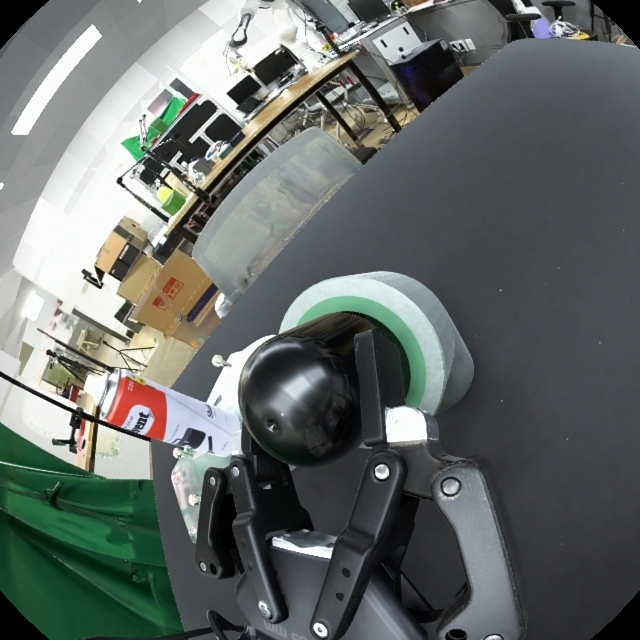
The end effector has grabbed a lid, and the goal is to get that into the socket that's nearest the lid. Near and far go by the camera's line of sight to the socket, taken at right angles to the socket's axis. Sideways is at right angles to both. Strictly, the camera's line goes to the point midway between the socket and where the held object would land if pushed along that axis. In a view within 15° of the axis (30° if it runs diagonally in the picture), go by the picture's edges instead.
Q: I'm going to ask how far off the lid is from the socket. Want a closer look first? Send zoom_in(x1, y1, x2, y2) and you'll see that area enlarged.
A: zoom_in(190, 250, 470, 530)
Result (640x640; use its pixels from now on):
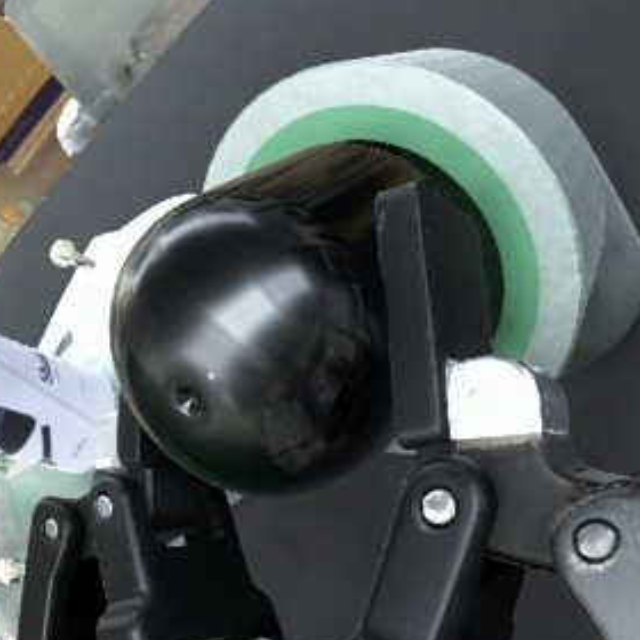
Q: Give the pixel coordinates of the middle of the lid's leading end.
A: (349, 272)
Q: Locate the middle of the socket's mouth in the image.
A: (367, 277)
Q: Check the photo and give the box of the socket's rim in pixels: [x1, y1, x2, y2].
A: [251, 140, 503, 398]
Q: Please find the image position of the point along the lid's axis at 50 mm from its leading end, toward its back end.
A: (200, 391)
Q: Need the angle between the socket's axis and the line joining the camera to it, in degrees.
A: 33 degrees
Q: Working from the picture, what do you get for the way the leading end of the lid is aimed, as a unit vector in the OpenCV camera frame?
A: [0.49, -0.20, 0.85]
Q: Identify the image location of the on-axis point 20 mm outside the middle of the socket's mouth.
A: (321, 315)
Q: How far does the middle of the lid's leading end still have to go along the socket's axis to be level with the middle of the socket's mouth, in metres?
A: 0.003 m
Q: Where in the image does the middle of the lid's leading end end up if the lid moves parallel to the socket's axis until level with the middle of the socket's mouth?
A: (355, 267)
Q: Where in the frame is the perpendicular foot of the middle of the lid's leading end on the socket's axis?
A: (361, 282)
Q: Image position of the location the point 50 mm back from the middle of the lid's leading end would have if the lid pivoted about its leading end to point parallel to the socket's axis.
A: (195, 388)
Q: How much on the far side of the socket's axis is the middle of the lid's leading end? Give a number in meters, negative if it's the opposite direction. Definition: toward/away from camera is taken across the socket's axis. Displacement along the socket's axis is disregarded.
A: 0.001
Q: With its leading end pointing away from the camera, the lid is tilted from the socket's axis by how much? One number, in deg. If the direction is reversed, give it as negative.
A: 1
